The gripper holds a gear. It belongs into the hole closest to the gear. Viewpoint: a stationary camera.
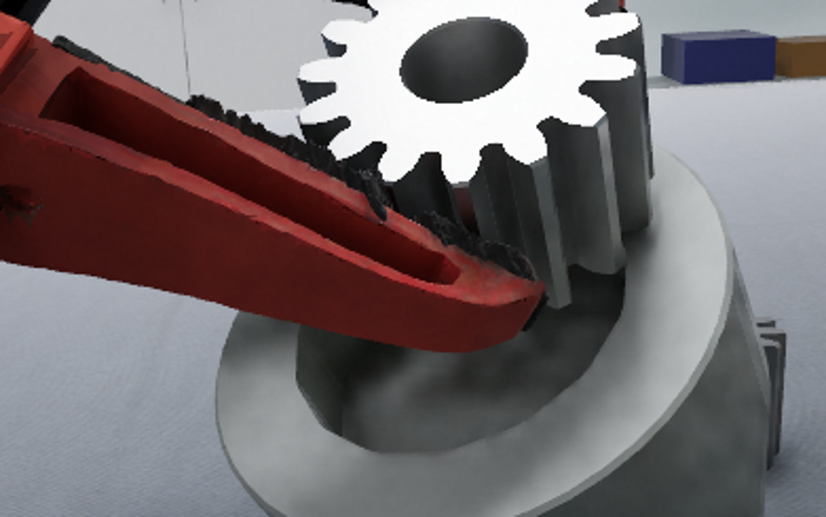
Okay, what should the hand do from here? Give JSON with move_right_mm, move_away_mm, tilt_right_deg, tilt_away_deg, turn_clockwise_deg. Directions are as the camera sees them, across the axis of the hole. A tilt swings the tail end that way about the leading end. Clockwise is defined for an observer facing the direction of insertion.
{"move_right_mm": -11.5, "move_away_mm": -8.4, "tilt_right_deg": -9, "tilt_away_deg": 7, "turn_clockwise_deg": 0}
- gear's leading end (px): [496, 204]
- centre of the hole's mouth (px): [453, 307]
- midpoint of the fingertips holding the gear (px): [568, 178]
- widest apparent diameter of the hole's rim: 353 px
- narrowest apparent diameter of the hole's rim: 239 px
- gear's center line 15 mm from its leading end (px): [477, 122]
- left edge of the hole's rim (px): [297, 388]
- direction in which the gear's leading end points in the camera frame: [0.23, 0.58, 0.78]
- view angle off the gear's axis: 45 deg
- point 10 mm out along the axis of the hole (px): [425, 258]
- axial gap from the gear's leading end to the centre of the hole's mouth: 5.5 mm
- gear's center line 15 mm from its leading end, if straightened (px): [457, 122]
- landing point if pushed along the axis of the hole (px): [509, 232]
